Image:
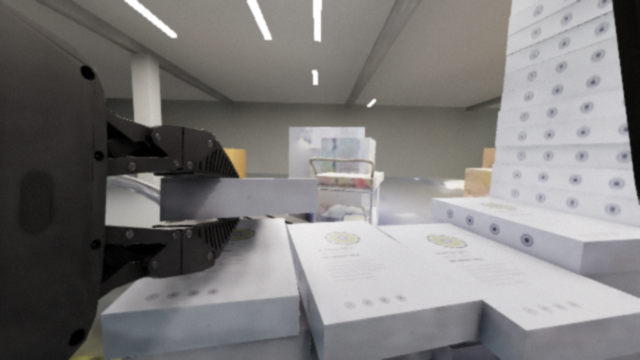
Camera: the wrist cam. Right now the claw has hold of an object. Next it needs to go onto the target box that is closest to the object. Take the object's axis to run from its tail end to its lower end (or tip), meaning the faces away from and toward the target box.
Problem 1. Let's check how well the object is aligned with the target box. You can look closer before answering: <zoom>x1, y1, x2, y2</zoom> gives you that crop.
<zoom>0, 0, 360, 360</zoom>
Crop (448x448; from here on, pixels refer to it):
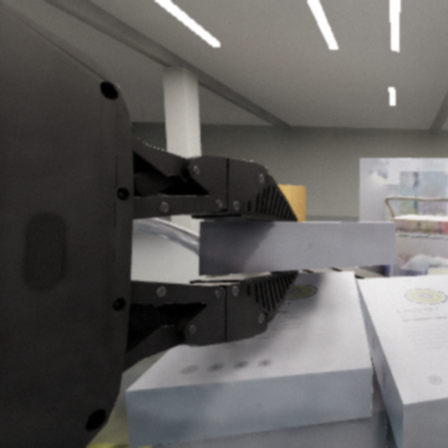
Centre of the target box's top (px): (289, 304)
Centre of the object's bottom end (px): (297, 262)
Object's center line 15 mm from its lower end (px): (297, 246)
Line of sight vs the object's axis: 87 deg
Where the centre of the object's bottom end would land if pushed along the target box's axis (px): (297, 292)
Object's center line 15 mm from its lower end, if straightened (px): (297, 246)

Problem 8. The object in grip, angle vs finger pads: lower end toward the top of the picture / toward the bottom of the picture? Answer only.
Down

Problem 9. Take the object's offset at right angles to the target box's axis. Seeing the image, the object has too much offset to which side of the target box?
The right

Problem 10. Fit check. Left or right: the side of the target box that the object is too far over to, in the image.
Right

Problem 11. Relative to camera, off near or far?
Far

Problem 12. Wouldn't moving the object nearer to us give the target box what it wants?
Yes

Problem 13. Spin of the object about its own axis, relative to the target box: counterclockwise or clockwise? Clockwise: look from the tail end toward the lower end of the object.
Counterclockwise

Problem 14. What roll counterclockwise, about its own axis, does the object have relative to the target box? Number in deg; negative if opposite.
12

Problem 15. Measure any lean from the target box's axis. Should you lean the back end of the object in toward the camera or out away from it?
toward
